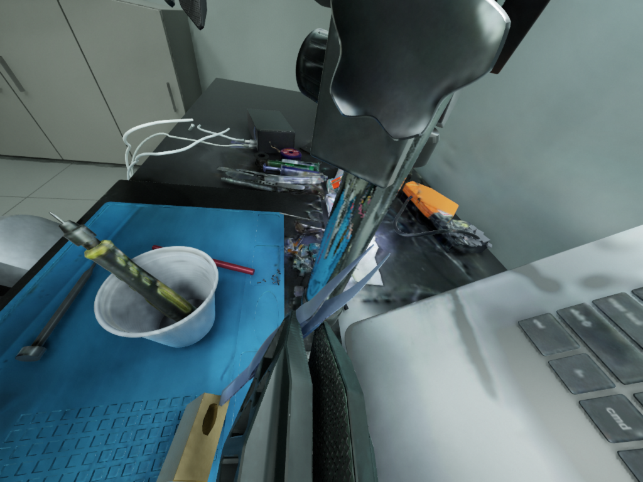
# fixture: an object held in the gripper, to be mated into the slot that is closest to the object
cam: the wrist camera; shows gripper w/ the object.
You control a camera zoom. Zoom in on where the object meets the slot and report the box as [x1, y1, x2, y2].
[160, 350, 270, 460]
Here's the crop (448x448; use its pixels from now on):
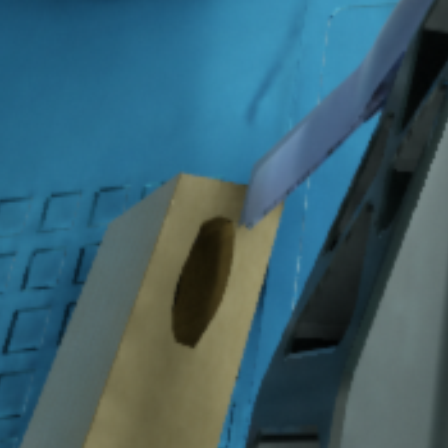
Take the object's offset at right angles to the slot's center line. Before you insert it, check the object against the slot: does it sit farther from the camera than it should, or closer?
Farther
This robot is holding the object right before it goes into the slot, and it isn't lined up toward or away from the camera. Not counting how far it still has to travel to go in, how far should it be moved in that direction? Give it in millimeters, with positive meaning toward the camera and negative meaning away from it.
+7 mm
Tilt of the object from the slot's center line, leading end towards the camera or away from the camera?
towards
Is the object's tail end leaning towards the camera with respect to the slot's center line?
no
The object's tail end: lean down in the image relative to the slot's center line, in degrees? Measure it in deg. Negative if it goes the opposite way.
-5
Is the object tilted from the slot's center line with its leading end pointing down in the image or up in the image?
down
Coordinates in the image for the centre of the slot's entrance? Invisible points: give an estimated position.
(204, 278)
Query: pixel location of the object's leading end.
(249, 195)
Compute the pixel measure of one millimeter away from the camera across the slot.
8.6
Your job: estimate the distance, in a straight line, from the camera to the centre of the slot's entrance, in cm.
17.2 cm
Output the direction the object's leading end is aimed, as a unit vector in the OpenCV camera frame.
[-0.59, 0.67, 0.45]
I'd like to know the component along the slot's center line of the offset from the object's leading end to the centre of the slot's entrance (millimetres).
2 mm
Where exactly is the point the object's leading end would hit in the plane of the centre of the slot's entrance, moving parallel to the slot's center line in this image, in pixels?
(245, 198)
